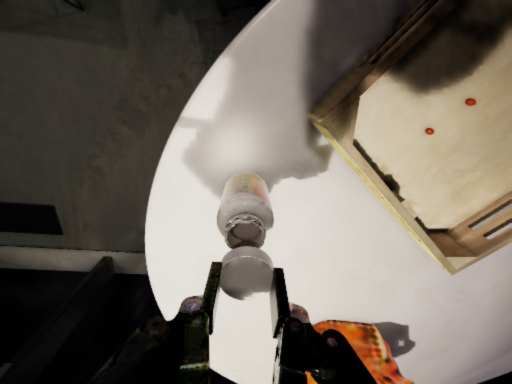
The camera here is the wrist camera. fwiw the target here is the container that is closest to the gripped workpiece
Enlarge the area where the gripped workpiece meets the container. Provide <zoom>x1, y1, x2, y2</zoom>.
<zoom>200, 190, 320, 310</zoom>
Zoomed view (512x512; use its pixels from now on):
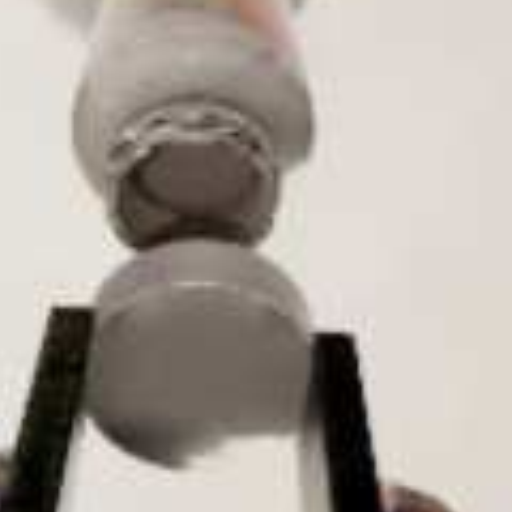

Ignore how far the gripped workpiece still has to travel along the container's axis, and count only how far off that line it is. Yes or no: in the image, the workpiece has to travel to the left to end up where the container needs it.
Yes

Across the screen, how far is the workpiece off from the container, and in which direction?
1.7 mm to the right

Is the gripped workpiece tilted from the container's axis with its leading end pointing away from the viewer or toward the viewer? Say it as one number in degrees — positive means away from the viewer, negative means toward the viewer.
5

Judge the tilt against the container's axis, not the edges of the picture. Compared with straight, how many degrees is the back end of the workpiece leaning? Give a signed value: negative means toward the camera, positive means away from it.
-5°

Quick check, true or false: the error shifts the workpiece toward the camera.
False

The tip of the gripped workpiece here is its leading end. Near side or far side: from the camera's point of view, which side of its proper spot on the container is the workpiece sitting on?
Far side
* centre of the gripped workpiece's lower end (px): (199, 335)
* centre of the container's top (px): (192, 208)
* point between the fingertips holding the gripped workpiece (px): (198, 358)
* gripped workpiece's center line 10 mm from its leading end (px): (198, 377)
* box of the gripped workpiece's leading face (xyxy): [85, 239, 313, 422]
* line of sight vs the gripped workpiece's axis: 41°
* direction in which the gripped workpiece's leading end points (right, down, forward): [-0.02, -0.36, 0.93]
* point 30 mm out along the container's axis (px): (189, 317)
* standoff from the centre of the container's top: 30.4 mm
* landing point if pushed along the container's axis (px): (200, 222)
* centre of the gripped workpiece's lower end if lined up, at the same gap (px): (189, 319)
